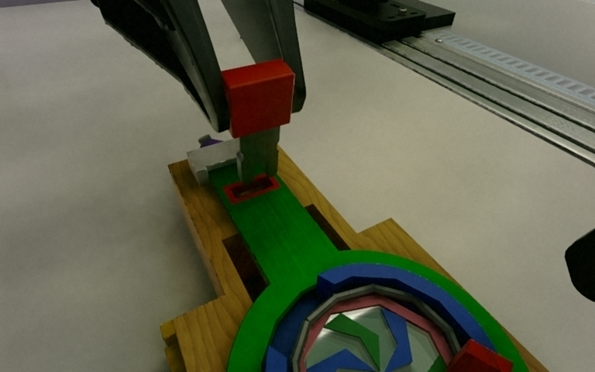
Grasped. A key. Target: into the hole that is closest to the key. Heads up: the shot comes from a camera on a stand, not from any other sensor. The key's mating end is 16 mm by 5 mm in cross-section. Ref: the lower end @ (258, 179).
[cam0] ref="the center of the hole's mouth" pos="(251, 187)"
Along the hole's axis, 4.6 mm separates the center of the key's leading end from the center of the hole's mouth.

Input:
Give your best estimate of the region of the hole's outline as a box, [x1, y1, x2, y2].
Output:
[230, 176, 273, 198]
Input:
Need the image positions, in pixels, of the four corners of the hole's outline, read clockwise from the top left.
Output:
(230, 189), (266, 176), (273, 185), (235, 198)
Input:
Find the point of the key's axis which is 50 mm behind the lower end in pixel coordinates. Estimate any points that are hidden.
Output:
(257, 77)
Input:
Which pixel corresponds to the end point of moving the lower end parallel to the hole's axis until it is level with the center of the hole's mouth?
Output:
(258, 187)
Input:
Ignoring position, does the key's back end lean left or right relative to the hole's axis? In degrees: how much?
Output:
right, 2°
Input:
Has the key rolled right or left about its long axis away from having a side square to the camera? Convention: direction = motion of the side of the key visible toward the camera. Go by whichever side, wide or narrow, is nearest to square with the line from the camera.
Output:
right
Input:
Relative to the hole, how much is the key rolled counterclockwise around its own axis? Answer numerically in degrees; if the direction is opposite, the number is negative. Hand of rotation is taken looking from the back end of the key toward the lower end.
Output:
-2
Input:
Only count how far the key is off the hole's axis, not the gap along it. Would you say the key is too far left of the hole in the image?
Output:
No
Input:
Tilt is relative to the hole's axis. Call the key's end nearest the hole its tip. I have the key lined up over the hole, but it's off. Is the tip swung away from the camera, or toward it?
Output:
Away from the camera.
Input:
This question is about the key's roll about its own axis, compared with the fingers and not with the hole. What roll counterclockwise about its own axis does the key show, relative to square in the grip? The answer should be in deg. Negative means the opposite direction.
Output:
0
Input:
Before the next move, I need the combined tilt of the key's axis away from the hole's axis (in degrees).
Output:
10°
